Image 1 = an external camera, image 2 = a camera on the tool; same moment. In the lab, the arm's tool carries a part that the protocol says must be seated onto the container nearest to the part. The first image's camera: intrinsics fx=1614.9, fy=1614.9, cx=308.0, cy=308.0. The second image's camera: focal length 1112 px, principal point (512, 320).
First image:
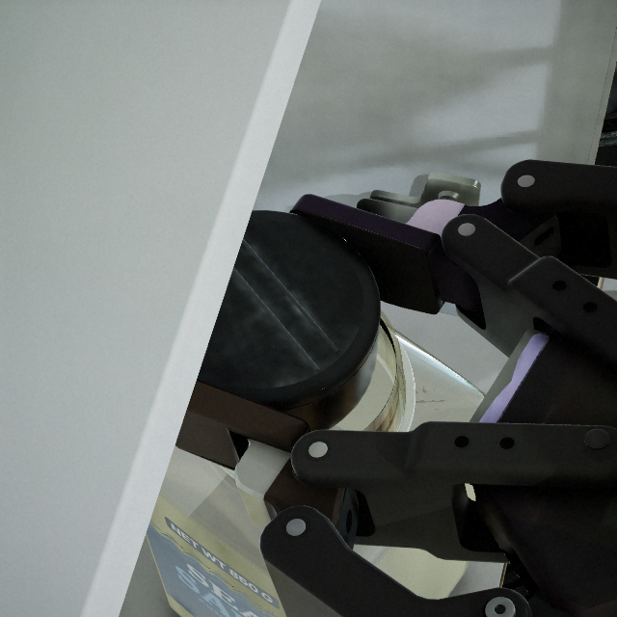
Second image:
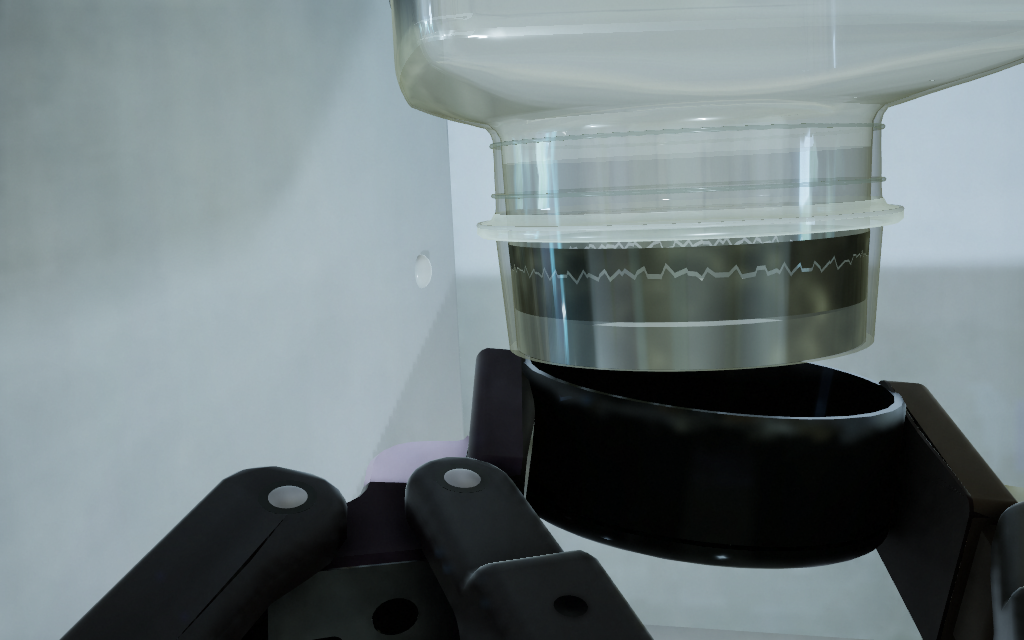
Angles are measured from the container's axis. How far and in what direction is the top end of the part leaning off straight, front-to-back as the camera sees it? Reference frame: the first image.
6.6° away from the camera
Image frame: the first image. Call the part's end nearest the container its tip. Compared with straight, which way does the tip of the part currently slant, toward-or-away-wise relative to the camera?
Toward the camera
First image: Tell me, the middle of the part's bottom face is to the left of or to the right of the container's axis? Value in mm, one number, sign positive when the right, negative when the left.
-9
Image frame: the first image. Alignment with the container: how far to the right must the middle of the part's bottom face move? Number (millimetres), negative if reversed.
9
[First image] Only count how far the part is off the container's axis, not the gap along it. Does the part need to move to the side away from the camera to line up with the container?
No
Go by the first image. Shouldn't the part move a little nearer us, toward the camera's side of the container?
Yes
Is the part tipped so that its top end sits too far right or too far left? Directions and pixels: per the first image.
right
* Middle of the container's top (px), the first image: (300, 363)
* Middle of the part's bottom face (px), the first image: (260, 349)
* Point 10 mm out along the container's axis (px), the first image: (298, 344)
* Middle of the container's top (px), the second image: (687, 340)
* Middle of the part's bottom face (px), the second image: (707, 373)
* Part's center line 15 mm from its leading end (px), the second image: (696, 474)
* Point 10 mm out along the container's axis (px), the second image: (689, 412)
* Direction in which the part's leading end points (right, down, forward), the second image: [0.08, -0.99, -0.14]
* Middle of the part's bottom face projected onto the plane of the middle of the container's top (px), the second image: (706, 330)
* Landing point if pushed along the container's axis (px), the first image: (262, 361)
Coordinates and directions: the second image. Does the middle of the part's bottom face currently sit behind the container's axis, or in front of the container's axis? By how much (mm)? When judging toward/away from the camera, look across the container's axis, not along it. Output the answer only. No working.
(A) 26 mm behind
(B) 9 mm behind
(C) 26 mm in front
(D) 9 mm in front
B
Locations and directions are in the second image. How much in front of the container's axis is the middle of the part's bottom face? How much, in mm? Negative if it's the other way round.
-9
